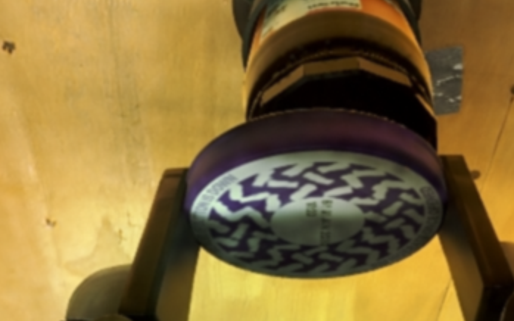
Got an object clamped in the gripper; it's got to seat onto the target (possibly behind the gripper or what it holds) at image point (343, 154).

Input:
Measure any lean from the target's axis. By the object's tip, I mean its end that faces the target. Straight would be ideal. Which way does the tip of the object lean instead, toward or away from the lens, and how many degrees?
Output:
Toward the lens, 16.0°
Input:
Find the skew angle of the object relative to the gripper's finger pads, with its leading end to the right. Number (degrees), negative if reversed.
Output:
0.8
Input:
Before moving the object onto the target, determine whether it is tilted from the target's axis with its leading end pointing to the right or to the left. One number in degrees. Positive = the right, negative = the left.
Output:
0.8
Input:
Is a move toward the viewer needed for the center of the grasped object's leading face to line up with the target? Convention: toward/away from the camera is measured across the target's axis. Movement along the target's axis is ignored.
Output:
no
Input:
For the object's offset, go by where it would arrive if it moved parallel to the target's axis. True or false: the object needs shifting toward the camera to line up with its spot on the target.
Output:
False
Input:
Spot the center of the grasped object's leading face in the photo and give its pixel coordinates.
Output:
(317, 192)
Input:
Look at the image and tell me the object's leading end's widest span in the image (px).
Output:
257 px
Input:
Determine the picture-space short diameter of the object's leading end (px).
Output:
143 px
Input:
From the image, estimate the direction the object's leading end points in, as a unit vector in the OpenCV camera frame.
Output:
[-0.04, -0.69, 0.72]
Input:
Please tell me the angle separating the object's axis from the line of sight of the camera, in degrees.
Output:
58.0°
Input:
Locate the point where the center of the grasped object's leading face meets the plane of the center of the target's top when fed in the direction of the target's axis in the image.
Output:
(316, 143)
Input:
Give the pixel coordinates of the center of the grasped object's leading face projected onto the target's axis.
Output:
(348, 203)
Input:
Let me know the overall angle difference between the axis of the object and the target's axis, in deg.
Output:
16.0°
